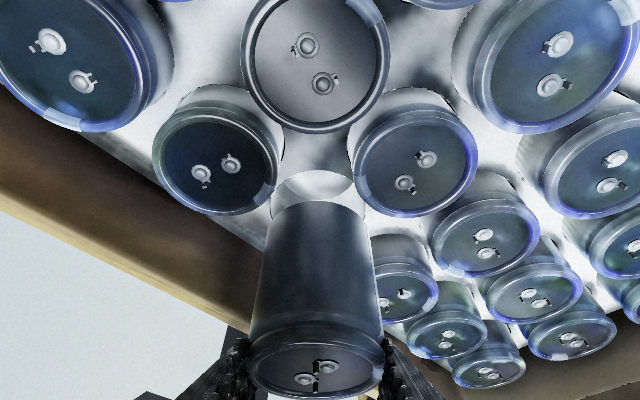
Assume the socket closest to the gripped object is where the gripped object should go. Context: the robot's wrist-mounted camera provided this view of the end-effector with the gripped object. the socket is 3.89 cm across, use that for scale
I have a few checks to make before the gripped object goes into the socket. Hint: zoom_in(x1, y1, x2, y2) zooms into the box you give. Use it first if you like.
zoom_in(80, 20, 460, 400)
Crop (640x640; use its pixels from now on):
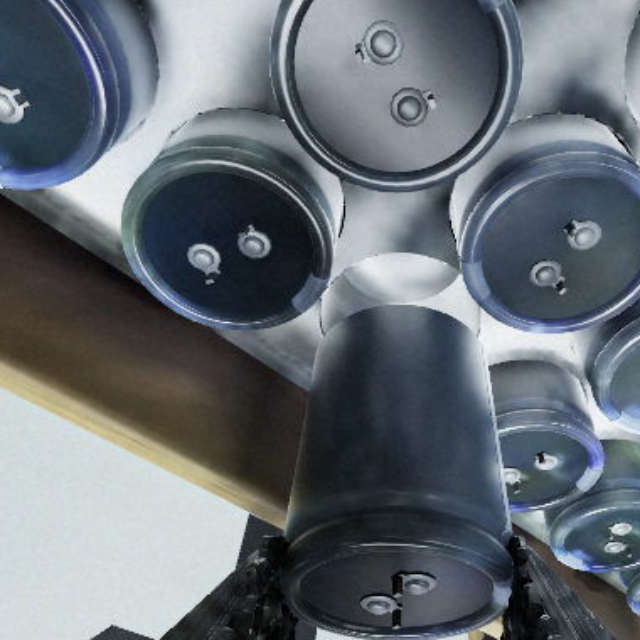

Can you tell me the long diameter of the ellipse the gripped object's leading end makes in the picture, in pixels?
171

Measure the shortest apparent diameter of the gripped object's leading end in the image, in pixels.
117

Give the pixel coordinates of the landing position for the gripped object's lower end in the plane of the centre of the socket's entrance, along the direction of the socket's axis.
x=401, y=323

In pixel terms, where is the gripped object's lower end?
x=401, y=364

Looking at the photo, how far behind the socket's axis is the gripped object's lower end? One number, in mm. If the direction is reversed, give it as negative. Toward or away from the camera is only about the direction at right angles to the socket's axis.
0.4

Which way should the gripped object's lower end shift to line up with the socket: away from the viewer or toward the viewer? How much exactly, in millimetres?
0.4 mm toward

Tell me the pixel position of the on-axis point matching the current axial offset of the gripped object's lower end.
x=400, y=363

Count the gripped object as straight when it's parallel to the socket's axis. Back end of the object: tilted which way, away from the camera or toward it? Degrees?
Away from the camera, 4°

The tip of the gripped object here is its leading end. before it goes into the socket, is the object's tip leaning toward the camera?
yes

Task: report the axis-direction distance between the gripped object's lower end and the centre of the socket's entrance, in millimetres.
14.9

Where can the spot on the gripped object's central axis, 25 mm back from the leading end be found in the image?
x=399, y=461

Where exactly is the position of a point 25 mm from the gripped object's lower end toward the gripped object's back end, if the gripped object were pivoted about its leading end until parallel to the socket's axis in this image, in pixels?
x=400, y=456
